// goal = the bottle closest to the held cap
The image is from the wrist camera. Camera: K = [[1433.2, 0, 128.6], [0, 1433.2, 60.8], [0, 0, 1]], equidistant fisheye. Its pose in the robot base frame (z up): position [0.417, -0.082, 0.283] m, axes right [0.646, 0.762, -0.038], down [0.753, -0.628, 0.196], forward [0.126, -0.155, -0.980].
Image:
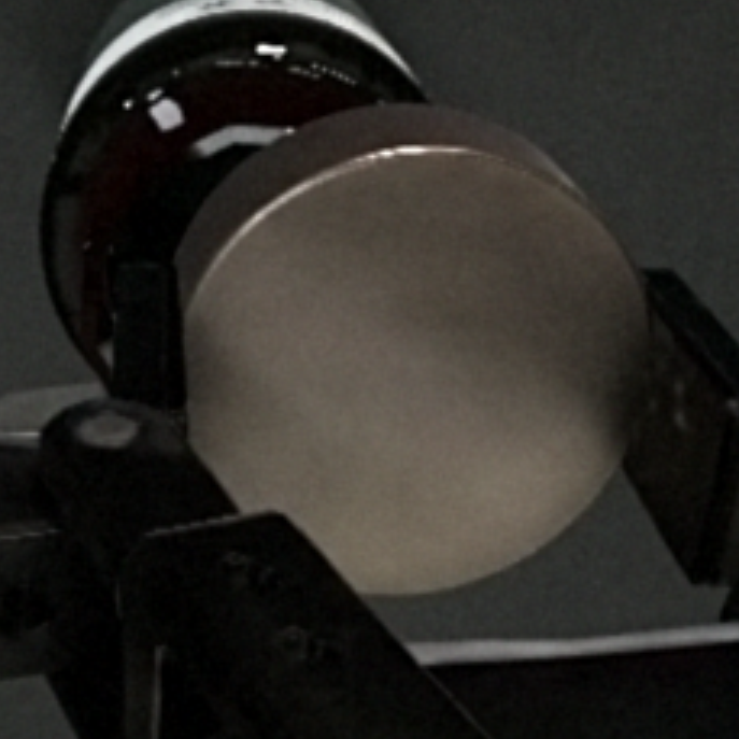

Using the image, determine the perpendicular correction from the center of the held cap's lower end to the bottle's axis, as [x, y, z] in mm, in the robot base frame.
[-7.0, -12.1, 0.0]
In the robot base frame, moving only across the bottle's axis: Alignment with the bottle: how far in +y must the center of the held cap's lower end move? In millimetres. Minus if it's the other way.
-12.1
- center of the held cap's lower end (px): [389, 323]
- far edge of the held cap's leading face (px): [431, 508]
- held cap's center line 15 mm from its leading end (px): [411, 378]
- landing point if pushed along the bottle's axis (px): [377, 291]
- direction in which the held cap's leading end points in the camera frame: [0.00, -0.23, 0.97]
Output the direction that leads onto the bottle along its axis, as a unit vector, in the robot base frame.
[0.00, 0.00, -1.00]
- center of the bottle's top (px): [268, 309]
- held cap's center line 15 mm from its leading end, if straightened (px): [407, 373]
